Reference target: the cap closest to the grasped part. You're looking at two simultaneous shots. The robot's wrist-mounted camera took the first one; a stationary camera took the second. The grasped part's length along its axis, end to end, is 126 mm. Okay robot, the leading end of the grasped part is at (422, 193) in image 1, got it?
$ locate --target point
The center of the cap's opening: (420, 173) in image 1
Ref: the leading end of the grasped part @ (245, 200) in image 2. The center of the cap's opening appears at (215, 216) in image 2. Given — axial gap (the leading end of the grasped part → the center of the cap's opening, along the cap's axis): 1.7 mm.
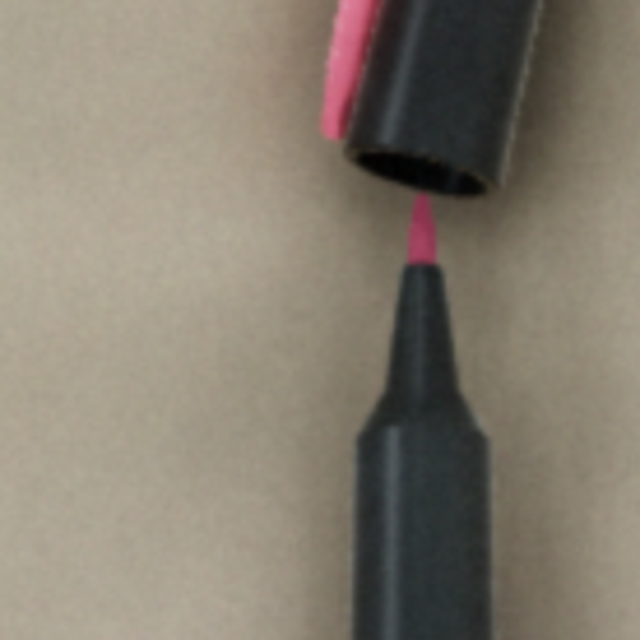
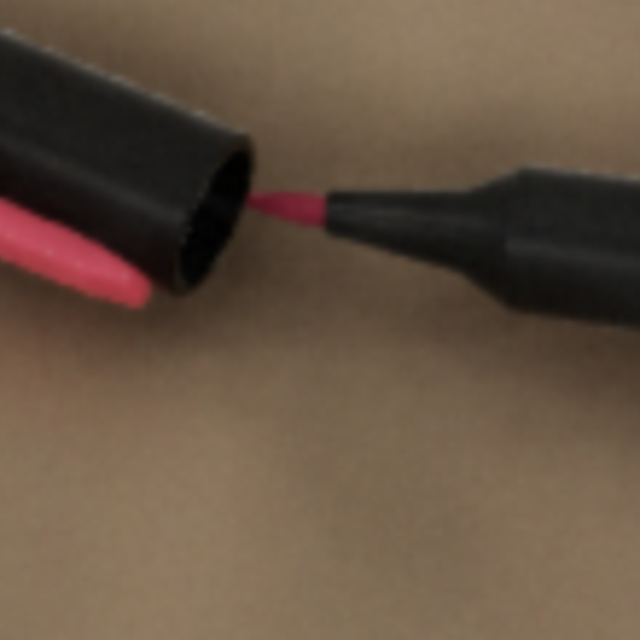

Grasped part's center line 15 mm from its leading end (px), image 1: (422, 429)
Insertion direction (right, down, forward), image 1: [0.24, -0.90, 0.37]
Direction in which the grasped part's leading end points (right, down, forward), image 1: [0.03, -0.85, 0.52]
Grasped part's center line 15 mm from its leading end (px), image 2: (503, 236)
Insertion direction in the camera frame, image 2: [-0.85, -0.33, 0.41]
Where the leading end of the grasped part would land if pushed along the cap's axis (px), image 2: (220, 189)
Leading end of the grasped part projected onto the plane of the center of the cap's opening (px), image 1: (428, 167)
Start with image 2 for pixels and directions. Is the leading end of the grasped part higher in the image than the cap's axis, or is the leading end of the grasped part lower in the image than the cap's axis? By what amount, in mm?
Higher, 1.6 mm
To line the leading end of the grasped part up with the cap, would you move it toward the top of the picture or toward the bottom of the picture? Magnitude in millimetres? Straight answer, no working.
Down, 1.6 mm
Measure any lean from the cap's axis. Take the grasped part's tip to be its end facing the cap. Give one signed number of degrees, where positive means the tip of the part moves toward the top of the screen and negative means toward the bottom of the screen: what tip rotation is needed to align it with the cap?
15.7
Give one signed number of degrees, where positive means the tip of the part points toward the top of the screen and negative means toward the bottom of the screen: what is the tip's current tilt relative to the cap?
-15.7
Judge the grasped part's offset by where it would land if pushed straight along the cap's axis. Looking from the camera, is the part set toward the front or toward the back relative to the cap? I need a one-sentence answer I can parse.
It is set toward the front.
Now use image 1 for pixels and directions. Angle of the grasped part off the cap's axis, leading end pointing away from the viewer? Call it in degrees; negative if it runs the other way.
9.5
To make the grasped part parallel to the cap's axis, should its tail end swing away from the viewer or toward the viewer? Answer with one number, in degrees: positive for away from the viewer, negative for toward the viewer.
9.5
